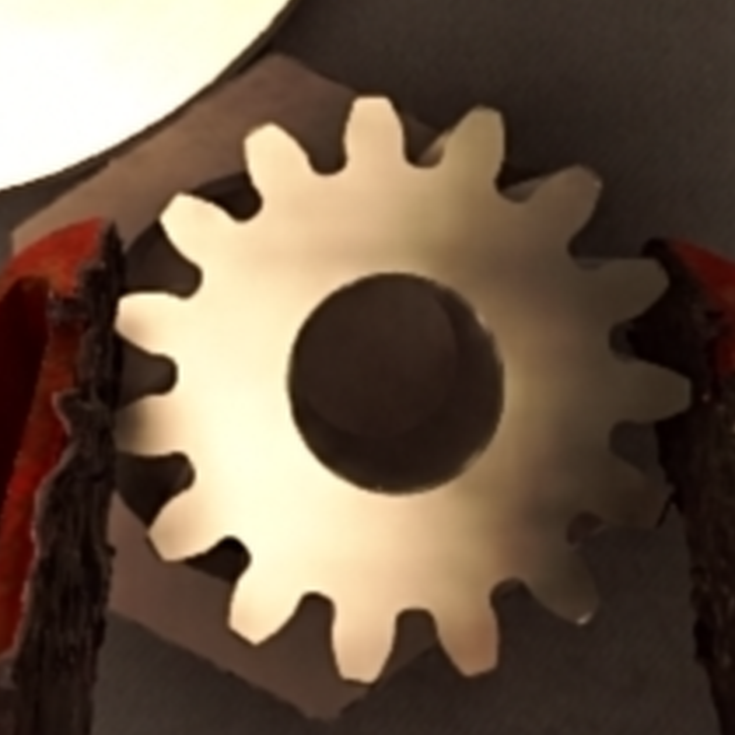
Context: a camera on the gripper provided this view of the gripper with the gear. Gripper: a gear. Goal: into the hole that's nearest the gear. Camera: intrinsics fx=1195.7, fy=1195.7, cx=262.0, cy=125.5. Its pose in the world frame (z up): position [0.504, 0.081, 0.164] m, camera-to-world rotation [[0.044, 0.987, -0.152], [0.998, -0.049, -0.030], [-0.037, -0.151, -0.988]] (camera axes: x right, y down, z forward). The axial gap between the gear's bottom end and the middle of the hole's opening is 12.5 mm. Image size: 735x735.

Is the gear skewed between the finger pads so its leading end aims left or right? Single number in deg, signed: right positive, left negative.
0
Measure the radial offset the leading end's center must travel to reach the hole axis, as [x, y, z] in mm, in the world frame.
[2.2, -7.2, 0.0]
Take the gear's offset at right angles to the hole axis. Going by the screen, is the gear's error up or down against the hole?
The error is up on the screen.
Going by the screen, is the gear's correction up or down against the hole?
The correction is down on the screen.
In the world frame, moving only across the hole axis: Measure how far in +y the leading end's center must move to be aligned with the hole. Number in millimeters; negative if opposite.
-7
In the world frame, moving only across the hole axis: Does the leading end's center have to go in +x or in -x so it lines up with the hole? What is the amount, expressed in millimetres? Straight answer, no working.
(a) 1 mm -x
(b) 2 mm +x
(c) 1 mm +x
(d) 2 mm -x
b
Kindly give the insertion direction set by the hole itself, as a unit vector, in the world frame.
[0.00, 0.00, -1.00]
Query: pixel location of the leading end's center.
(374, 353)
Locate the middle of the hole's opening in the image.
(299, 373)
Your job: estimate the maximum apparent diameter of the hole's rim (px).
436
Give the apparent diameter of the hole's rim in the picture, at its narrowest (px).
425
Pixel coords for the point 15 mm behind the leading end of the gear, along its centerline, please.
(385, 369)
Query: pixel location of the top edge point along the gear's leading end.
(371, 126)
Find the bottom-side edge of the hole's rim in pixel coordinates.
(300, 599)
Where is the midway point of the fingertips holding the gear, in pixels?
(381, 296)
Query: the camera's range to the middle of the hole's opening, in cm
12.6 cm
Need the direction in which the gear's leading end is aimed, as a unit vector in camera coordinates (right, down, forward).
[0.04, 0.10, 0.99]
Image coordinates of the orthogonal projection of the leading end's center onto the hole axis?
(298, 381)
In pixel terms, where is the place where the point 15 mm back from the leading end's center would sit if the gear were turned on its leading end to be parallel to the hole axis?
(384, 360)
